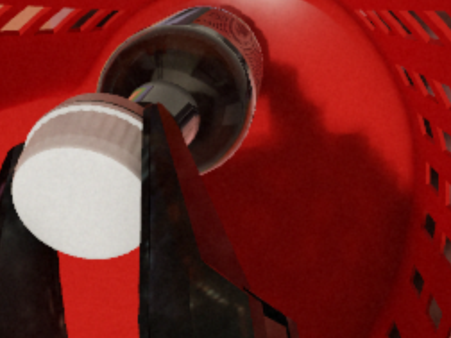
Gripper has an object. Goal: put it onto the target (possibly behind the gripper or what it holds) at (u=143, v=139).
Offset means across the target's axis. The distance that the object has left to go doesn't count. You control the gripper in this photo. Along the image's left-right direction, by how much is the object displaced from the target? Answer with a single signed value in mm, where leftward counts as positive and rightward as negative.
+2.9 mm
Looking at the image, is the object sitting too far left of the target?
Yes
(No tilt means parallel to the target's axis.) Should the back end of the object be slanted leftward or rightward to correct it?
It should be slanted leftward.
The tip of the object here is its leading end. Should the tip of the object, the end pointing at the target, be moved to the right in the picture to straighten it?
Yes
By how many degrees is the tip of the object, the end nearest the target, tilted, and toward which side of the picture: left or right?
3.2° to the left
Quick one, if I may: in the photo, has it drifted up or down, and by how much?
Up, 2.3 mm
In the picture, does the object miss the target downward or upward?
It misses upward in the picture.
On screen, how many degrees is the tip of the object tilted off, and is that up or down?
15.3°, up
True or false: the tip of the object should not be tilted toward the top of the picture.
True
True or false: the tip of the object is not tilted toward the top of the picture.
False
